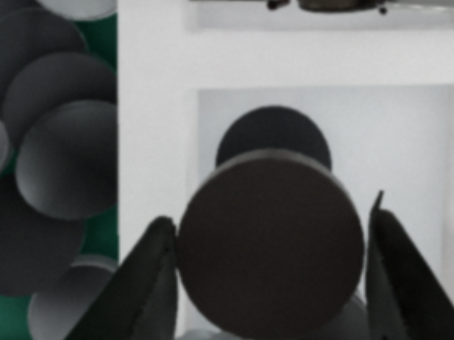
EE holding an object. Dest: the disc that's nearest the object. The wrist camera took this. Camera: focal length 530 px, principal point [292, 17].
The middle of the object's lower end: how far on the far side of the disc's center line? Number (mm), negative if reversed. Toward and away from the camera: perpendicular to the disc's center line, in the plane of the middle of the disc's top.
-13.4
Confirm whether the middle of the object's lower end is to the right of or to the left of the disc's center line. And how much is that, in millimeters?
Left, 3.3 mm
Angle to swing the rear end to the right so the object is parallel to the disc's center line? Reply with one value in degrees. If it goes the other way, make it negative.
4.9
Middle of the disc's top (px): [274, 167]
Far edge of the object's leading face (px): [285, 318]
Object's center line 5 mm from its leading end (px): [270, 247]
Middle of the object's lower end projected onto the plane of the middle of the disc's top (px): [258, 131]
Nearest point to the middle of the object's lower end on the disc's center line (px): [299, 297]
